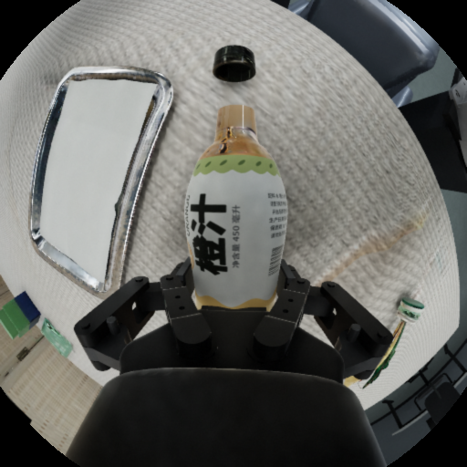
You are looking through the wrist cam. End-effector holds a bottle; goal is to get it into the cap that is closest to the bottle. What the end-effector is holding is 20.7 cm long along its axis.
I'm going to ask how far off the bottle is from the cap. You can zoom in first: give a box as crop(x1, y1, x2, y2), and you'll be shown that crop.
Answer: crop(120, 40, 380, 300)
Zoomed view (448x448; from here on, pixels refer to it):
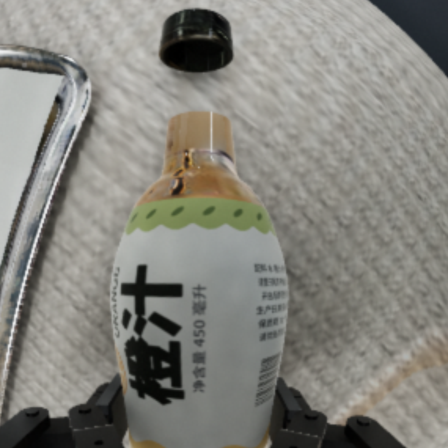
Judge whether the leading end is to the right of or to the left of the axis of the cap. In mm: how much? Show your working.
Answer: Leading end at (199, 124), cap at (196, 56)
Gap along the axis ≈ 33.5 mm
Pushed straight in, it lands at (200, 59)
Its miss has a component of 4.2 px to the right
Scale that way ≈ 2.35 px/mm
Offset = 4.2 / 2.35 = 1.8 mm
Answer: Right, 1.8 mm
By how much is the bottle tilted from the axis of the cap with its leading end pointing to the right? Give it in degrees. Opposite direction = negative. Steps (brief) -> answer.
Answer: Leading end at (199, 124)
50 mm back along its center line: (199, 241)
If it were straight, that would be at (197, 241)
The difference has a component of 1.7 px to the right
At about 2.52 px/mm, that's 1.7 / 2.52 = 0.7 mm
Its tail end leans asin(0.7 / 50) = 1° that way, so its leading end points to the left
Answer: -1
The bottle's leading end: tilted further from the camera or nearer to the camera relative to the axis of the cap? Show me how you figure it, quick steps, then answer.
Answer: If it were straight, the bottle would be seen about 69° from end-on
It's seen about 65° from end-on
Its tail end leans 69 - 65 = 4° nearer to the camera, so its leading end points further from the camera
Answer: Further
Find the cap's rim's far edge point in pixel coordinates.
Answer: (196, 71)
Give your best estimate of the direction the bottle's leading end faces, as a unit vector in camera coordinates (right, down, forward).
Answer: [0.00, -0.98, -0.19]
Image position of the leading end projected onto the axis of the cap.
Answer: (195, 123)
